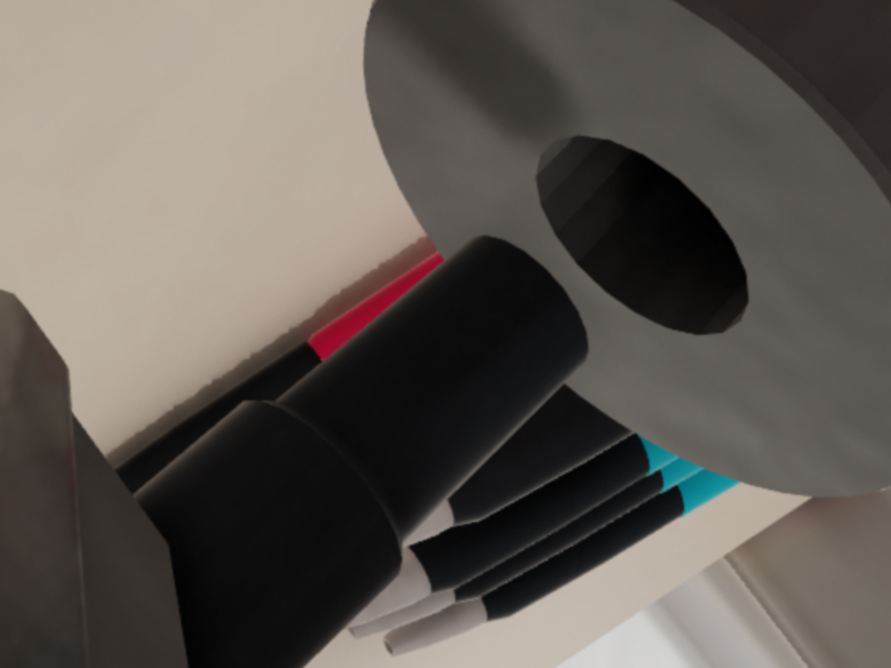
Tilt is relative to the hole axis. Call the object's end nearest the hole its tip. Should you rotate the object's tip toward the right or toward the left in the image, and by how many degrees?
Toward the left, 5°

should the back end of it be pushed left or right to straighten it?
right

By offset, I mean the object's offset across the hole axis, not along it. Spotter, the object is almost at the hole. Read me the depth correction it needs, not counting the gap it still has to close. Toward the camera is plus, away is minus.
-2.1 mm

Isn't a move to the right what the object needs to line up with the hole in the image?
Yes

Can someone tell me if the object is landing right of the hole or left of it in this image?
It's landing left of it.
